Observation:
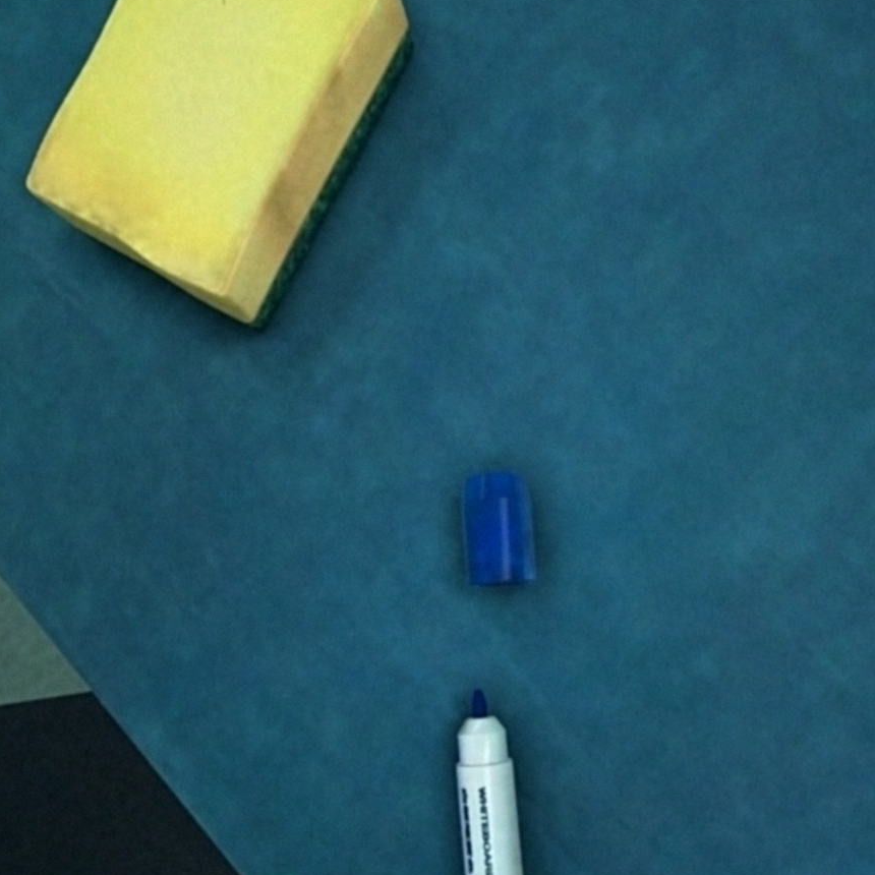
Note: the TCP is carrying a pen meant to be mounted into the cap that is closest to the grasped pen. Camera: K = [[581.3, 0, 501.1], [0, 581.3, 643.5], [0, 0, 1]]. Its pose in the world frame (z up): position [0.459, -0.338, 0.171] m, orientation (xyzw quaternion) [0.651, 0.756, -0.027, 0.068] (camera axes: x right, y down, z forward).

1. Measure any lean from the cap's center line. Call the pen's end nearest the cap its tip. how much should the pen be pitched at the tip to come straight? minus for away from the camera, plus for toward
+6°
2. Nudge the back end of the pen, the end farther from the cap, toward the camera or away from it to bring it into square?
Away from it
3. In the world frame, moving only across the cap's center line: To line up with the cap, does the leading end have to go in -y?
no
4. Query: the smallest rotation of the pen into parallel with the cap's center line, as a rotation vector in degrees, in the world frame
[-1, 6, -2]
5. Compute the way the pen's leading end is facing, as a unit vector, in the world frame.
[-0.96, -0.25, -0.10]
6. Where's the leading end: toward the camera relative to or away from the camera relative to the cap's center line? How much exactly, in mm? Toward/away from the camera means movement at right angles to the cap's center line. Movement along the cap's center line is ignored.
Hard to tell from this view: probably between 10.0 mm toward and 10.0 mm away. I'd look again from closer, or from another side.
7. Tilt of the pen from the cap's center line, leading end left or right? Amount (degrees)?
1° left
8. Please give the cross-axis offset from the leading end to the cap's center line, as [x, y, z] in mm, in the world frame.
[-2.0, 8.6, -1.8]
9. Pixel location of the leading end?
(477, 689)
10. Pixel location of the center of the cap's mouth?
(502, 584)
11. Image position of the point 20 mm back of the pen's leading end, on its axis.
(484, 761)
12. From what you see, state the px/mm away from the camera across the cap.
0.2
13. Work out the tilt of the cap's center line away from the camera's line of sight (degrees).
87
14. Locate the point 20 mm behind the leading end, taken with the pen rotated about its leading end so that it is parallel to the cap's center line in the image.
(483, 759)
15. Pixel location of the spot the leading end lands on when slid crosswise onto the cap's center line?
(509, 686)
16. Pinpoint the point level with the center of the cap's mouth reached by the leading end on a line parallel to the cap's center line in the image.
(469, 586)
